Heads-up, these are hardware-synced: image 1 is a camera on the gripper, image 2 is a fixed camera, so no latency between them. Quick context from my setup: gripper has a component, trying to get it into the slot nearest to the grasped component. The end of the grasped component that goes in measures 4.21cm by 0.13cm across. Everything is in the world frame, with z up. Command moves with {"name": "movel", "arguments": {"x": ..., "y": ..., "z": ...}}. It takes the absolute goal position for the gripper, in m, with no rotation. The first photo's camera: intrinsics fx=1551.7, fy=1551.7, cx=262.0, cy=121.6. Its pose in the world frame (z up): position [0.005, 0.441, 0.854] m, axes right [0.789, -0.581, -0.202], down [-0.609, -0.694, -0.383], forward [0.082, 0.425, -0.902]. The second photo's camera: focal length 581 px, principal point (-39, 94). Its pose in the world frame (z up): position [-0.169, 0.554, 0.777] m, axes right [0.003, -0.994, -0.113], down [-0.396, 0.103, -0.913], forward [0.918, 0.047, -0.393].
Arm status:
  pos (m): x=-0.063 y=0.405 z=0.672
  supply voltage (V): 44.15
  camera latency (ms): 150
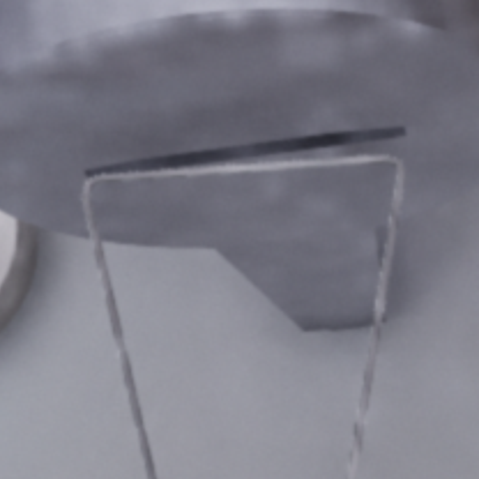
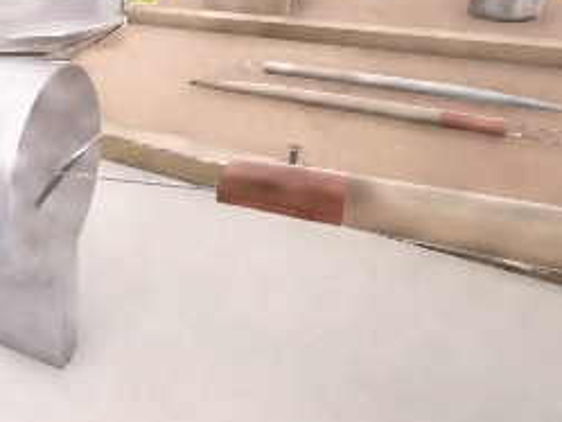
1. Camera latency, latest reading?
150 ms
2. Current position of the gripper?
x=-0.063 y=0.405 z=0.672
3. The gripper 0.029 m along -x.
{"name": "movel", "arguments": {"x": -0.092, "y": 0.405, "z": 0.672}}
